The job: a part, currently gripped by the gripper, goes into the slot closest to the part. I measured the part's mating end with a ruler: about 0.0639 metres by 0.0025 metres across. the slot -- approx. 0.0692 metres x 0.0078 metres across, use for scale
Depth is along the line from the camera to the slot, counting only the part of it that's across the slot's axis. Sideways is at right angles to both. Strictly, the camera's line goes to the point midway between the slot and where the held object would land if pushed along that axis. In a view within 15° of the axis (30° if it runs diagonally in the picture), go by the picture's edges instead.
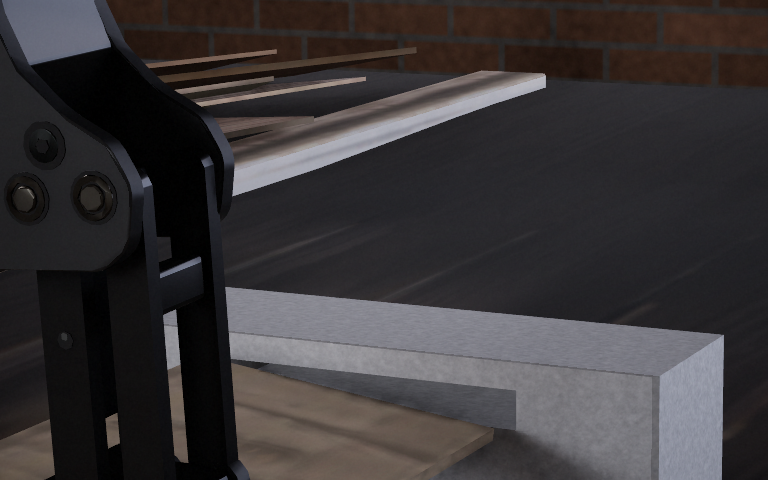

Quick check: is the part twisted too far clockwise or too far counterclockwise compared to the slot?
clockwise
